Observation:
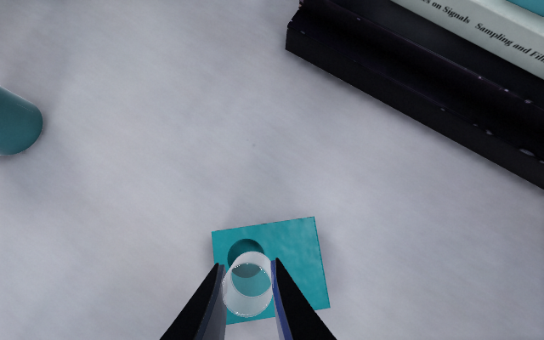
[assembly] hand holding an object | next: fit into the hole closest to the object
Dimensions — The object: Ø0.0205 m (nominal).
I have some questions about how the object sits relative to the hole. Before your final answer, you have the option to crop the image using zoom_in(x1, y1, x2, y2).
zoom_in(210, 220, 310, 320)
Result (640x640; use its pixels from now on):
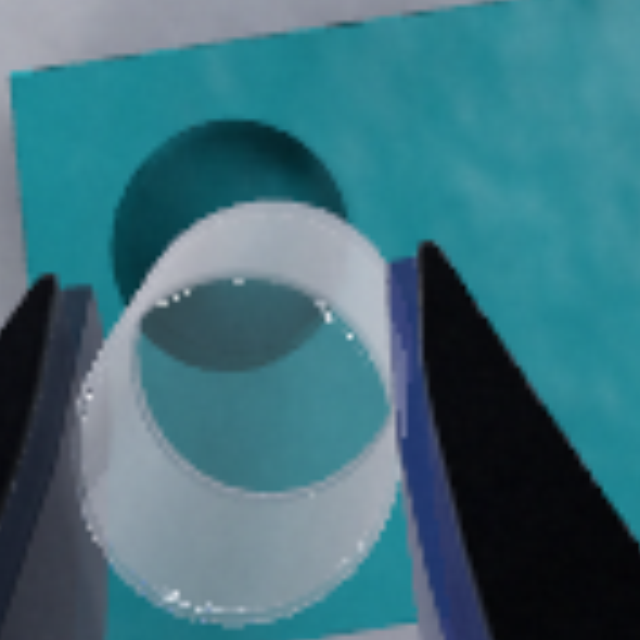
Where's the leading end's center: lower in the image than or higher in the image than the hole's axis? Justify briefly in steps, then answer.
Leading end at [270, 348], hole at [230, 243]
Gap along the axis ≈ 30.8 mm
Pushed straight in, it lands at [291, 288]
Its miss has a component of 45.5 px toward the bottom of the picture
Scale that way ≈ 11.67 px/mm
Offset = 45.5 / 11.67 = 3.9 mm
Final answer: Lower
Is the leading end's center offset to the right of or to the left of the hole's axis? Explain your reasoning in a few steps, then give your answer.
Leading end at [270, 348], hole at [230, 243]
Gap along the axis ≈ 30.8 mm
Pushed straight in, it lands at [291, 288]
Its miss has a component of 61.2 px to the right
Scale that way ≈ 11.0 px/mm
Offset = 61.2 / 11.0 = 5.6 mm
Final answer: Right
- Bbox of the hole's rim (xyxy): [111, 119, 349, 371]
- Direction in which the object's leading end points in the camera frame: [0.00, 0.17, 0.99]
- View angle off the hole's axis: 8°
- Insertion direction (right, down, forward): [-0.01, 0.22, 0.98]
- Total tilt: 3°
